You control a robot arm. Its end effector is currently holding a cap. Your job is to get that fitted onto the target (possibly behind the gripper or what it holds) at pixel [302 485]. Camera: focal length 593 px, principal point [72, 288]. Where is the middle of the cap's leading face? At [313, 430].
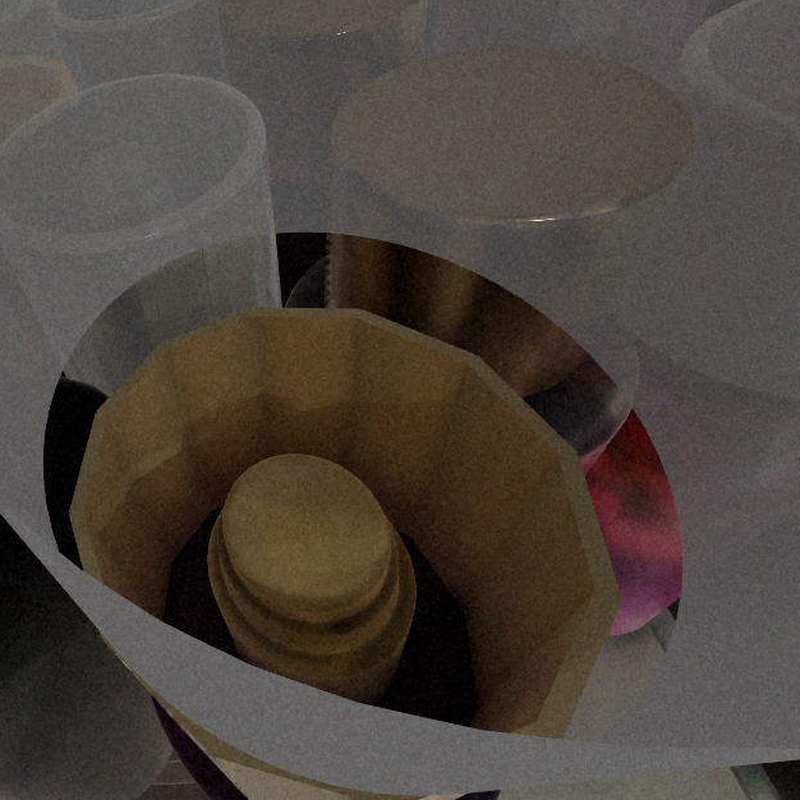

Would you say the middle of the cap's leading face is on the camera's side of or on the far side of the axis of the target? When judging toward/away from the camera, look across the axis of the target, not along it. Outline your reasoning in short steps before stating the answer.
Leading end at [313, 430], target at [302, 485]
Gap along the axis ≈ 3.8 mm
Pushed straight on, it lands at [313, 451]
Its miss has a component of 35.3 px away from the camera
Scale that way ≈ 10.24 px/mm
Offset = 35.3 / 10.24 = 3.4 mm
Answer: Far side
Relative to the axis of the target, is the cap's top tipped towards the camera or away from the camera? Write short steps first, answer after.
Leading end at [313, 430]
30 mm back along its center line: [364, 152]
If it were straight, that would be at [315, 141]
The difference has a component of 13.9 px towards the camera
At about 11.35 px/mm, that's 13.9 / 11.35 = 1.2 mm
Its top leans asin(1.2 / 30) = 2° that way, so its leading end points away from the camera
Answer: Towards
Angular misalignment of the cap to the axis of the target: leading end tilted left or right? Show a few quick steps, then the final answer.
Leading end at [313, 430]
30 mm back along its center line: [364, 152]
If it were straight, that would be at [315, 141]
The difference has a component of 48.2 px right
At about 21.21 px/mm, that's 48.2 / 21.21 = 2.3 mm
Its top leans asin(2.3 / 30) = 4° that way, so its leading end points left
Answer: Left
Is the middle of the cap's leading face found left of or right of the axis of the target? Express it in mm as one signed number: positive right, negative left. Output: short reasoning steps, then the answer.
Leading end at [313, 430], target at [302, 485]
Gap along the axis ≈ 3.8 mm
Pushed straight on, it lands at [313, 451]
Its miss has a component of 11.6 px right
Scale that way ≈ 11.93 px/mm
Offset = 11.6 / 11.93 = 1.0 mm
Answer: +1.0
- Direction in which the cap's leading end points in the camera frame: [0.21, 0.64, 0.74]
